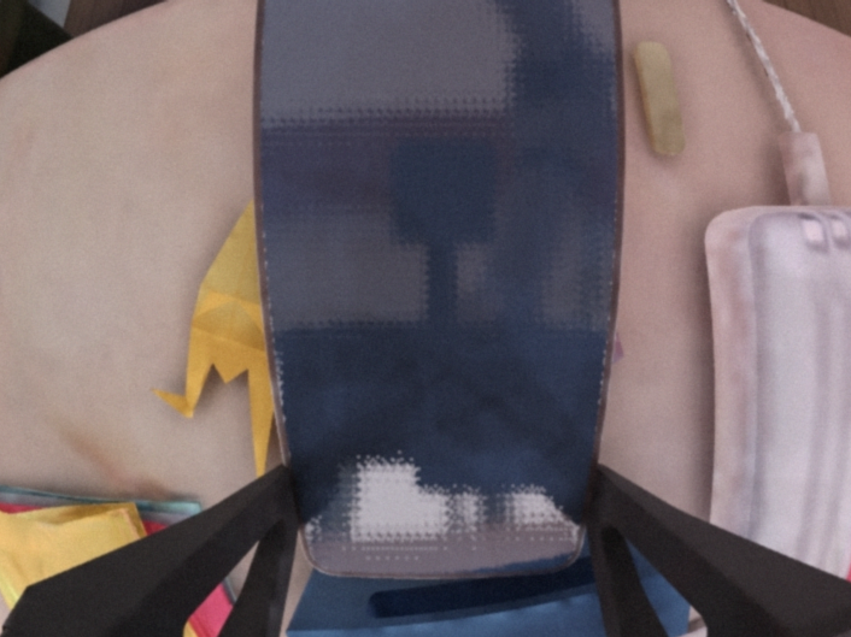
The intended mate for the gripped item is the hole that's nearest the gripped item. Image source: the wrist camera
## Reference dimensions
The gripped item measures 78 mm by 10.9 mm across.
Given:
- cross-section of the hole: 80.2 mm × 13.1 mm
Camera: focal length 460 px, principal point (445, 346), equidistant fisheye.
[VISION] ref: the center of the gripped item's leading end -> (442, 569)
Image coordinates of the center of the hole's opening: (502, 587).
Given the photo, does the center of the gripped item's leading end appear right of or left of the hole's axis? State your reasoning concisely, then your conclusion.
Leading end at (442, 569), hole at (502, 587)
Gap along the axis ≈ 7.7 mm
Pushed straight in, it lands at (447, 589)
Its miss has a component of 54.7 px left
Scale that way ≈ 3.45 px/mm
Offset = 54.7 / 3.45 = 15.9 mm
Answer: left
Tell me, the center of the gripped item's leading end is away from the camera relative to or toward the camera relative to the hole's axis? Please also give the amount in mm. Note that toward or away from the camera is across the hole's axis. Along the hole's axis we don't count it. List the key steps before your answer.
Leading end at (442, 569), hole at (502, 587)
Gap along the axis ≈ 7.7 mm
Pushed straight in, it lands at (447, 589)
Its miss has a component of 9.4 px away from the camera
Scale that way ≈ 2.05 px/mm
Offset = 9.4 / 2.05 = 4.6 mm
Answer: away, 4.6 mm
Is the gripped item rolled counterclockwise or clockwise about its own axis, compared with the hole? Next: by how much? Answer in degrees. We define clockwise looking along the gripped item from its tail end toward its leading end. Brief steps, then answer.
Across its leading end, its midline runs from (323, 566) to (561, 563)
Matched to the hole, that would run from (323, 566) to (561, 563)
So it's rolled about 0°
Answer: 0 deg
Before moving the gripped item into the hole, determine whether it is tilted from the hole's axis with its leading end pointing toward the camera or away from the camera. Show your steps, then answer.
If it were straight, the gripped item would be seen about 54° from end-on
It's seen about 44° from end-on
Its tail end leans 54 - 44 = 10° toward the camera, so its leading end points away from the camera
Answer: away
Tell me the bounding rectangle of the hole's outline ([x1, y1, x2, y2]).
[364, 545, 643, 619]
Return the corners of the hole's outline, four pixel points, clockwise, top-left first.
(370, 592), (627, 545), (643, 569), (364, 619)
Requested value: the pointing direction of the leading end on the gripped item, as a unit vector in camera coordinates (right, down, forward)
[0.00, 0.95, 0.31]
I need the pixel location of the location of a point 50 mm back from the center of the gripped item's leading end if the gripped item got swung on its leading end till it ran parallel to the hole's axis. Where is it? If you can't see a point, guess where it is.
(405, 408)
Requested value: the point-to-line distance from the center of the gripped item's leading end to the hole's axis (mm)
16.5 mm
